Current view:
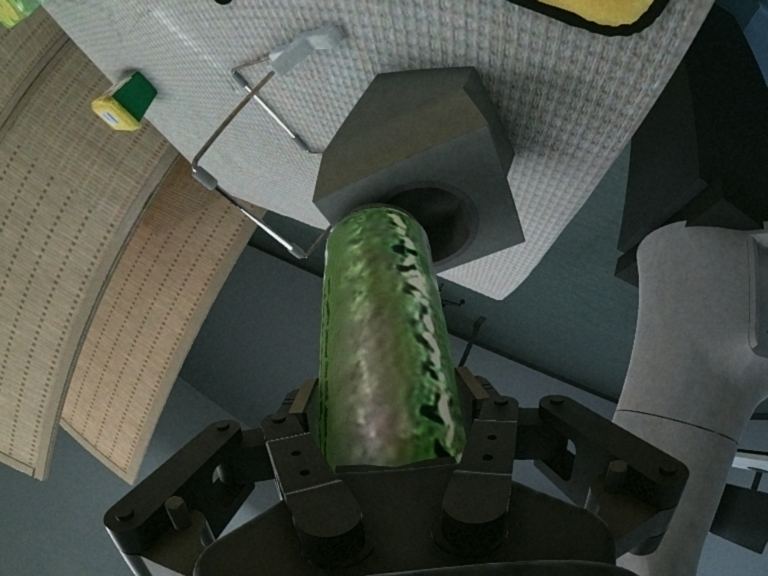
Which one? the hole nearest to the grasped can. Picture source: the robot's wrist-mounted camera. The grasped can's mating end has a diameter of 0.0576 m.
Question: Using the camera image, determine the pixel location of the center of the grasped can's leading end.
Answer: [376, 239]
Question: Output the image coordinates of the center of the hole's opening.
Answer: [422, 229]
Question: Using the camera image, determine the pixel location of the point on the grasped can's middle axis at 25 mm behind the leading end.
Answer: [378, 271]
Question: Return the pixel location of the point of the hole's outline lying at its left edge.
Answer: [371, 234]
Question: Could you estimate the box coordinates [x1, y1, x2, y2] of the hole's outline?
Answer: [372, 187, 472, 264]
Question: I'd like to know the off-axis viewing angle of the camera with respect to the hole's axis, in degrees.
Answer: 41
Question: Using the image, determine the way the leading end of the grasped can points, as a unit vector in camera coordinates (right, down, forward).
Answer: [-0.06, -0.77, 0.64]
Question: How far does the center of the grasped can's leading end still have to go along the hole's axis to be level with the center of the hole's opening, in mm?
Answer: 3.5 mm
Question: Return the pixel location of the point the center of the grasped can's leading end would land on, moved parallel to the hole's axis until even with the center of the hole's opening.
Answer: [376, 235]
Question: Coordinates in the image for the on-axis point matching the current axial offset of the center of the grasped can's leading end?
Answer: [423, 233]
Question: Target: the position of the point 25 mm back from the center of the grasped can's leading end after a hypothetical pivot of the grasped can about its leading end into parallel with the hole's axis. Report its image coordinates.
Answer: [377, 271]
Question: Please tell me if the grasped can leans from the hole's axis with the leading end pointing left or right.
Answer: left
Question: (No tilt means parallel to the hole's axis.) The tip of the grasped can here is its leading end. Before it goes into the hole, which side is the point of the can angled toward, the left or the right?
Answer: It's angled toward the left.
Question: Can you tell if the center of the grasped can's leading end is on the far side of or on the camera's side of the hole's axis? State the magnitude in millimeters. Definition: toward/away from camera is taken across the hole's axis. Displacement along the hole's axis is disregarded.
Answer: 0.9 mm to the far side
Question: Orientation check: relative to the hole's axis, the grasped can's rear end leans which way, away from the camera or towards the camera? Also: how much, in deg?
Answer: 1° away
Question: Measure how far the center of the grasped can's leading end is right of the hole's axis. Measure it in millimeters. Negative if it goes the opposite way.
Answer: -26.8
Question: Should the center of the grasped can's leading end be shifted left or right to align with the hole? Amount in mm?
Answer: 26.8 mm right
